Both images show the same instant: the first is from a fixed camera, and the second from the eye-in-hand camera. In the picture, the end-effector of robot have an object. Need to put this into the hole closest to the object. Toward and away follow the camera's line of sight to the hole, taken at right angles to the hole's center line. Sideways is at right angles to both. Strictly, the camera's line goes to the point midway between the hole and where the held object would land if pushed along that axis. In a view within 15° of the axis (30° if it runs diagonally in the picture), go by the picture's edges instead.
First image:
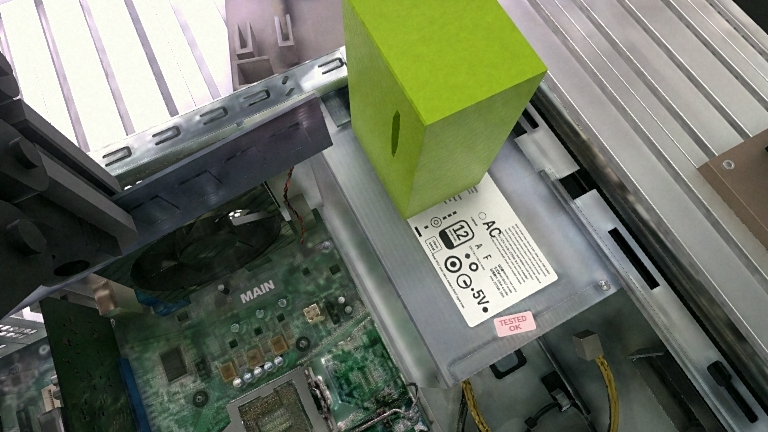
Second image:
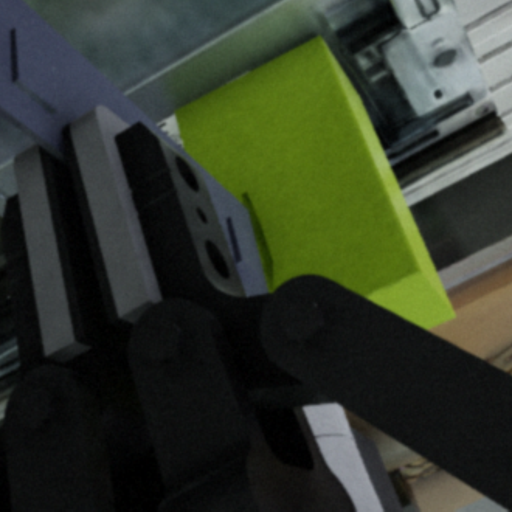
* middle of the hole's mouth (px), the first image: (395, 135)
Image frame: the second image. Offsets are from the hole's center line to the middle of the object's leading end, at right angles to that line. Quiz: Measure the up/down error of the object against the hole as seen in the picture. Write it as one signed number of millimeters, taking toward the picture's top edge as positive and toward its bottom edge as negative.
-4 mm
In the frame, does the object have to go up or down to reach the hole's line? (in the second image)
It has to go up in the frame.
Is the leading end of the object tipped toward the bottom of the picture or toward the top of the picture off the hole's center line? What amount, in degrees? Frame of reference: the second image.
0.8° down
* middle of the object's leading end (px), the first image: (324, 121)
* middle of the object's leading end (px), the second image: (258, 261)
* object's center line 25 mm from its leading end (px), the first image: (244, 163)
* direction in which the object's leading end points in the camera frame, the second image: [0.43, 0.50, 0.75]
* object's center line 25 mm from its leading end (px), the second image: (205, 215)
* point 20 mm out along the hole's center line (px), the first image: (338, 161)
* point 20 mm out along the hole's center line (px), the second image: (224, 211)
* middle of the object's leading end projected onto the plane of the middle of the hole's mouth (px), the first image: (390, 93)
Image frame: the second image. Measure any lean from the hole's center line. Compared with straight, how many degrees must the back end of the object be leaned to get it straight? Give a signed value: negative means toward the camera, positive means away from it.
-4.7°
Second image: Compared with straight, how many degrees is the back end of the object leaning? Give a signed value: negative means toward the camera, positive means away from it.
+4.7°
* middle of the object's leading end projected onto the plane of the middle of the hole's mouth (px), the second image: (292, 288)
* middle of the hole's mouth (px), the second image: (257, 239)
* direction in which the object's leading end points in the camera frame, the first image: [0.87, -0.48, 0.10]
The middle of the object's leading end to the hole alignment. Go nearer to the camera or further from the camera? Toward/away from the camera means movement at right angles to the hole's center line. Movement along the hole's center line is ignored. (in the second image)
further
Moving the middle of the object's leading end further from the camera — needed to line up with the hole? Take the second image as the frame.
yes
